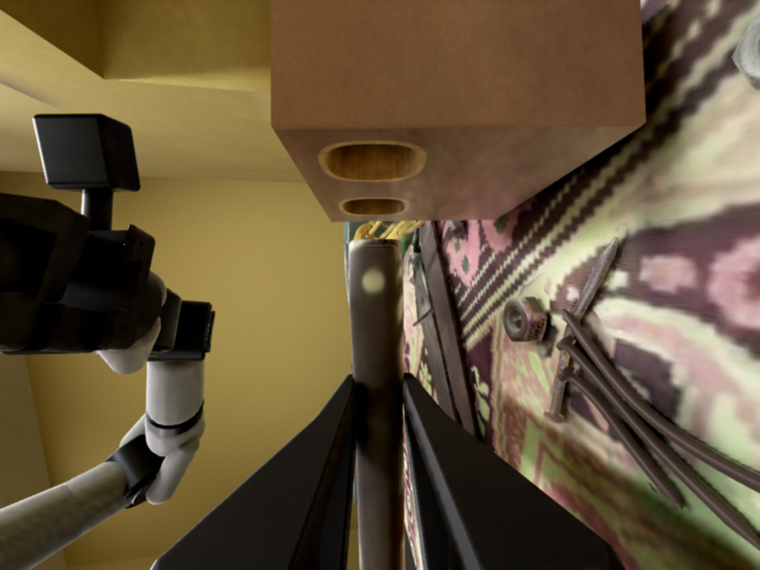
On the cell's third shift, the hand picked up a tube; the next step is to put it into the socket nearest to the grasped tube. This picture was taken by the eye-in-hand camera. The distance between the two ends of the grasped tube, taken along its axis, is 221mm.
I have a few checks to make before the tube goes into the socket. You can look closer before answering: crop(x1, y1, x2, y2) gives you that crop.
crop(240, 90, 550, 400)
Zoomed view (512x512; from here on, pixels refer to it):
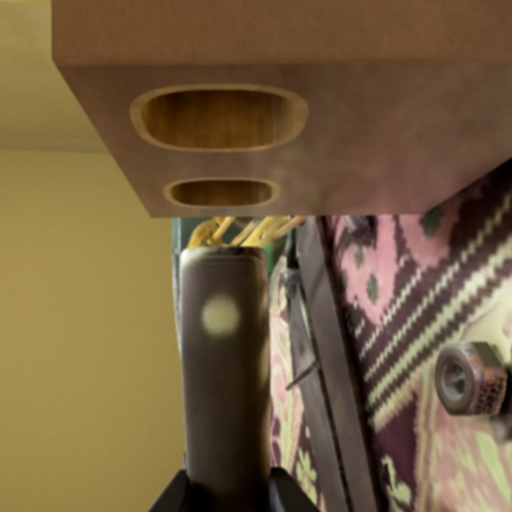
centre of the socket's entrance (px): (222, 194)
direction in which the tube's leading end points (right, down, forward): [-0.02, -1.00, -0.08]
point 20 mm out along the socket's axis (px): (223, 293)
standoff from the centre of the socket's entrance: 0.0093 m
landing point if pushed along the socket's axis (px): (222, 205)
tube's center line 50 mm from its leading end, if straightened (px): (226, 481)
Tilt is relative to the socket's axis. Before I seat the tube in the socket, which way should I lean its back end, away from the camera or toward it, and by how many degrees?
Toward the camera, by 7 degrees.
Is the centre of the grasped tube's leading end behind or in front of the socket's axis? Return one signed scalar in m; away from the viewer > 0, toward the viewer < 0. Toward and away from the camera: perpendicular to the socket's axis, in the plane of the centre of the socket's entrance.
0.0081
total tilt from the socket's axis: 7°
